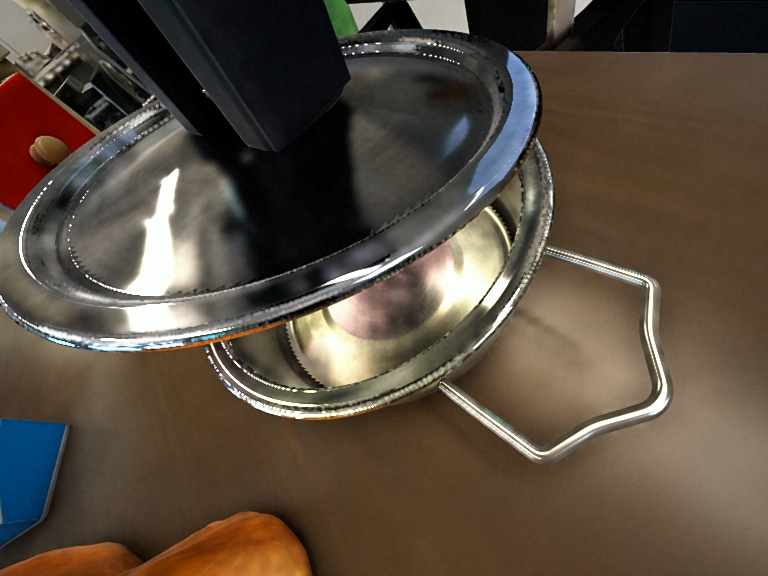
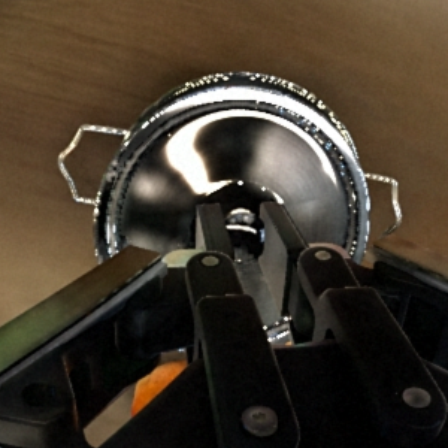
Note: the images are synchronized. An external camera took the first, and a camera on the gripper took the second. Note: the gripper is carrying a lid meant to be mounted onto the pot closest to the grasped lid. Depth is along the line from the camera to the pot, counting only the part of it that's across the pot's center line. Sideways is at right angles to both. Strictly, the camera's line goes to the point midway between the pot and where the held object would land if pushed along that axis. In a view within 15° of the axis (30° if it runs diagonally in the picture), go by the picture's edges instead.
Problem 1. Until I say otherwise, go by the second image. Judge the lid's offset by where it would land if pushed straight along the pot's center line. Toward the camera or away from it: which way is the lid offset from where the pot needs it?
Toward
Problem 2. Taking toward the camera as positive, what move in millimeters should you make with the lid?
-0.6 mm
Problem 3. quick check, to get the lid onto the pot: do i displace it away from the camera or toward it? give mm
away from the camera, 0.6 mm
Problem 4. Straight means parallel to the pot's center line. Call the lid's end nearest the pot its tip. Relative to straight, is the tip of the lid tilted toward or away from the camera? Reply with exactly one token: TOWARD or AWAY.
AWAY
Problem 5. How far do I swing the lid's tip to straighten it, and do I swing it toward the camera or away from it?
12°, toward the camera
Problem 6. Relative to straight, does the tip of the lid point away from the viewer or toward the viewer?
away
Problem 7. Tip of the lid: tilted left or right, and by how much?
Left by 8°
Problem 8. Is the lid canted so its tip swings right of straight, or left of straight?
Left
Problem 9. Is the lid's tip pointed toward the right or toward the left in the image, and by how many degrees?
Toward the left, 8°
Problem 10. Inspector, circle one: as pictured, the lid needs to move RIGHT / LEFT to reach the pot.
Right
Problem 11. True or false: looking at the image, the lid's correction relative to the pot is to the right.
True
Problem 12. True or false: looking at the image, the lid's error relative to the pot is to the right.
False
